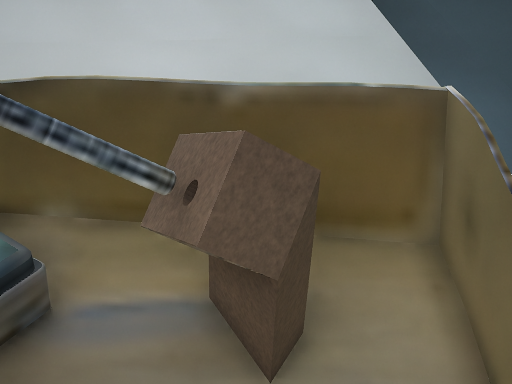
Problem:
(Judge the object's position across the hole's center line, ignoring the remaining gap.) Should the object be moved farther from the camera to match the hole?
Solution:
No
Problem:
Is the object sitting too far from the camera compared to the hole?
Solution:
Yes
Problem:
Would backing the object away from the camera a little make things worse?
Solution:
Yes
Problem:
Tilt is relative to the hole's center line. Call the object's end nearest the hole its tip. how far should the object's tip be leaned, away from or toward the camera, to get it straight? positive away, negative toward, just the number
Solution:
+4°
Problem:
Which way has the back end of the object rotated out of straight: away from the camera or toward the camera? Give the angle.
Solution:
Away from the camera, 4°
